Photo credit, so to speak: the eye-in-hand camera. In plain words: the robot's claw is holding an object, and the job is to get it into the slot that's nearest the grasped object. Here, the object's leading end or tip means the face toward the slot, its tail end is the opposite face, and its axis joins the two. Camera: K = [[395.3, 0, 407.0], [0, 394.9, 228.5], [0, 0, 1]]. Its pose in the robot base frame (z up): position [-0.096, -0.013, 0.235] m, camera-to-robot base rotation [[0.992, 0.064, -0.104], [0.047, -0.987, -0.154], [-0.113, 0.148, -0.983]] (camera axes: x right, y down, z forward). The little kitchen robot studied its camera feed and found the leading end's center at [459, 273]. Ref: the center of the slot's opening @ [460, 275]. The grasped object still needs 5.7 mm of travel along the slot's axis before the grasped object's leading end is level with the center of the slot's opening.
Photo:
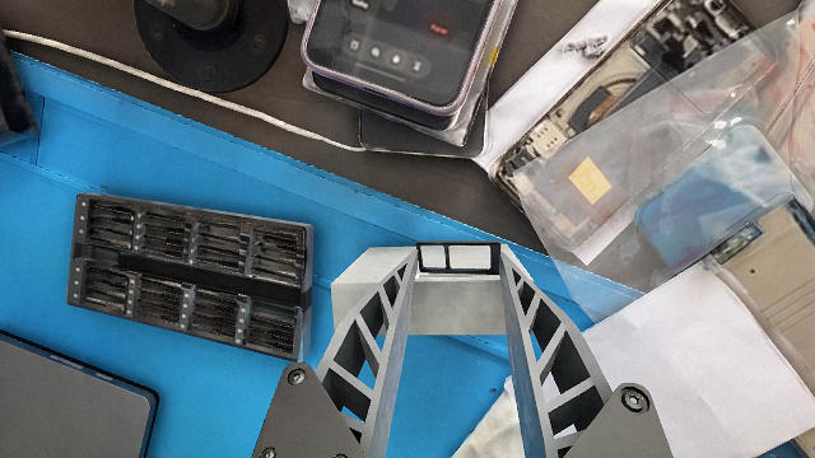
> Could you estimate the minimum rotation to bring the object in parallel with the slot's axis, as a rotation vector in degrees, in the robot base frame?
[-21, -2, -1]
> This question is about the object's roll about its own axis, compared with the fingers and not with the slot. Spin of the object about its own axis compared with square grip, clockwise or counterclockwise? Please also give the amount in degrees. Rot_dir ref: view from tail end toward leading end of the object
1.9° clockwise
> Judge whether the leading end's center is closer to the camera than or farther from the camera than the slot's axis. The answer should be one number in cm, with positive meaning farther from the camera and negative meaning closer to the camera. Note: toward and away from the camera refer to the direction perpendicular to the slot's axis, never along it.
-1.81
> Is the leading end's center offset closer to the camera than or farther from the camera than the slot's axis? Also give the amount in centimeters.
1.81 cm closer
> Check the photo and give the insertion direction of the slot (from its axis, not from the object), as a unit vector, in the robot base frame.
[0.10, -1.00, 0.00]
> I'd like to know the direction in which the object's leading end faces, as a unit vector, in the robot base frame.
[0.10, -0.93, -0.37]
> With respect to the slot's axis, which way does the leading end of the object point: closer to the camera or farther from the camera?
Farther
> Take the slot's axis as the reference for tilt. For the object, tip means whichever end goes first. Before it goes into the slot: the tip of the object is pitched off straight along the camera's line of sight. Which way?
Away from the lens
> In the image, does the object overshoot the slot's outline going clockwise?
Yes.
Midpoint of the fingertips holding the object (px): [458, 255]
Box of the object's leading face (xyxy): [419, 271, 500, 275]
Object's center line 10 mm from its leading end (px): [458, 251]
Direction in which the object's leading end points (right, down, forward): [0.10, 0.87, 0.49]
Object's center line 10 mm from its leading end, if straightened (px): [458, 247]
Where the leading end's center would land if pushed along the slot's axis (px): [460, 287]
